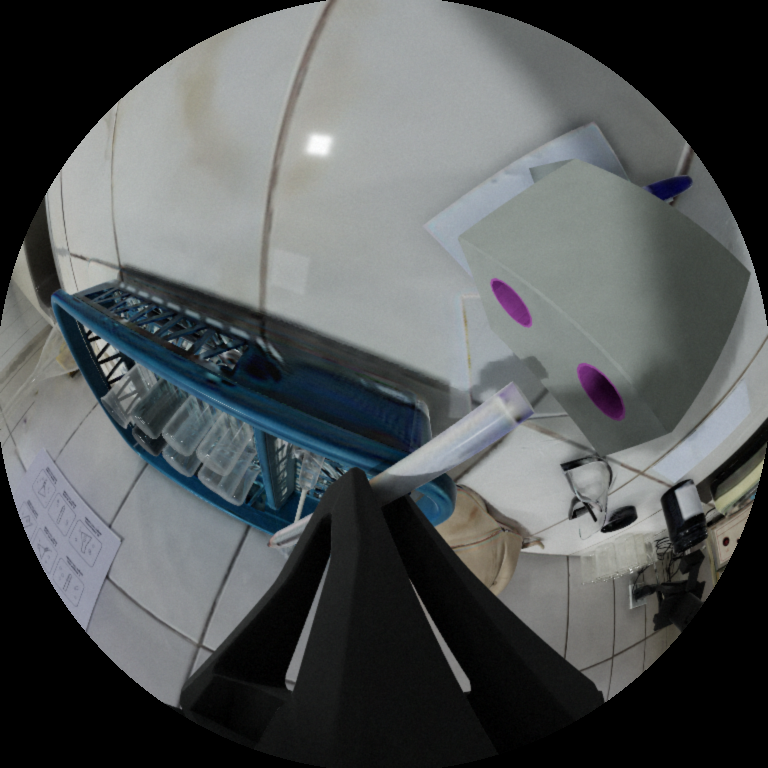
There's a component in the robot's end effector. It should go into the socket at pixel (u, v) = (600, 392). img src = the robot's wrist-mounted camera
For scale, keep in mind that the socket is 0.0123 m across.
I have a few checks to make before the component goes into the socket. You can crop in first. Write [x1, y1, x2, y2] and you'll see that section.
[410, 230, 690, 510]
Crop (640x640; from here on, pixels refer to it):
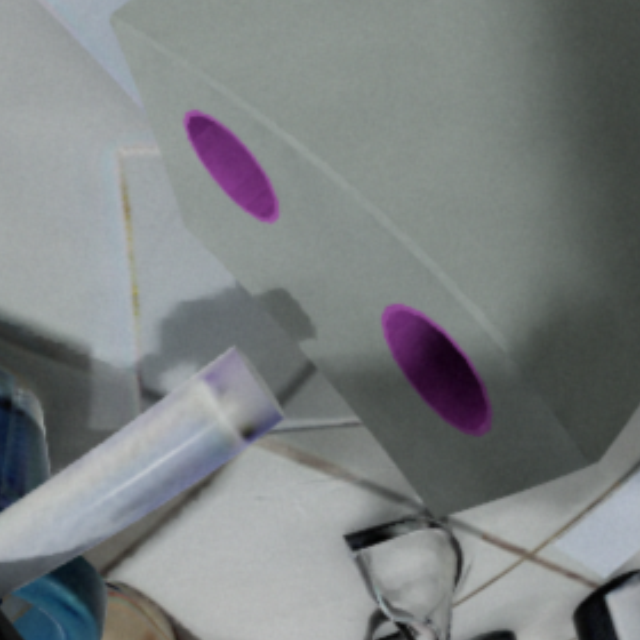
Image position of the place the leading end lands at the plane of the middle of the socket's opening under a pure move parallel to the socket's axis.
(356, 296)
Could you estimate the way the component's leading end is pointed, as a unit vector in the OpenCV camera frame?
[0.66, -0.60, -0.45]
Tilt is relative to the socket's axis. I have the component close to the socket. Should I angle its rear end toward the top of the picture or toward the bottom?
Bottom
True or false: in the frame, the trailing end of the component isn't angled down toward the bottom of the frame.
True
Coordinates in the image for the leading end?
(260, 381)
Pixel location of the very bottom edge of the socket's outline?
(478, 430)
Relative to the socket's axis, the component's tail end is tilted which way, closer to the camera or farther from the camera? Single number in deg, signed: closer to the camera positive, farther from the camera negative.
-14
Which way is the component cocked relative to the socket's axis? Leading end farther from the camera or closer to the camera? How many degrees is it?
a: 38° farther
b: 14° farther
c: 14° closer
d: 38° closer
c
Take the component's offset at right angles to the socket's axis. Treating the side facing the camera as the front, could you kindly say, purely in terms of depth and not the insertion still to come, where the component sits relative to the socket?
Behind it
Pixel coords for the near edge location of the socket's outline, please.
(462, 354)
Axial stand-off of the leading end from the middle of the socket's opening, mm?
12.0 mm
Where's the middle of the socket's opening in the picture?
(435, 371)
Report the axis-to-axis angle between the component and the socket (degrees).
15°
